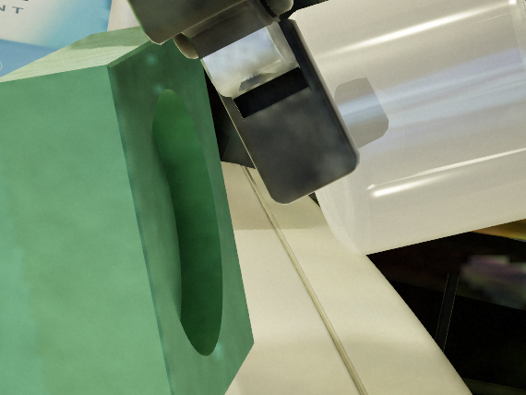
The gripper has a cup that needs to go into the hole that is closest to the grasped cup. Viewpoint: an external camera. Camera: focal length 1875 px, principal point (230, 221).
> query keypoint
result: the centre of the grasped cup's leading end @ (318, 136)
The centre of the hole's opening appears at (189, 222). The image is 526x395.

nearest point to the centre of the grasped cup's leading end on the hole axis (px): (331, 201)
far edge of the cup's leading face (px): (337, 135)
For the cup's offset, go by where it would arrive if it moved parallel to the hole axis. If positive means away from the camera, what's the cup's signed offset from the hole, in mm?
-5 mm
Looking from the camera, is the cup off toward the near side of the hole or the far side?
Near side
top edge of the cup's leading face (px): (287, 18)
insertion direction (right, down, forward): [-0.97, 0.14, 0.20]
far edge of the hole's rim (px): (216, 215)
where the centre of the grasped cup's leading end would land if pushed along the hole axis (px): (174, 158)
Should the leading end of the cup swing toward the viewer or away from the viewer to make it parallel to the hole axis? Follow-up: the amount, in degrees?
1° toward
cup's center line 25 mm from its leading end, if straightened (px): (419, 120)
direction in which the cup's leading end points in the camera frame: [-0.94, 0.25, 0.22]
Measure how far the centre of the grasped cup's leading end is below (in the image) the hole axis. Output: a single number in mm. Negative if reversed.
-16
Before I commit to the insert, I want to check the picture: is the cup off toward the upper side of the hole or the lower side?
It's off toward the upper side in the picture.
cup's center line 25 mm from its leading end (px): (416, 109)
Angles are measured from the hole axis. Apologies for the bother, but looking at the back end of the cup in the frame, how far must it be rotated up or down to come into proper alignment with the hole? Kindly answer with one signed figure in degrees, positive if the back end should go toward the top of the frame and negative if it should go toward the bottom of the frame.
-6°
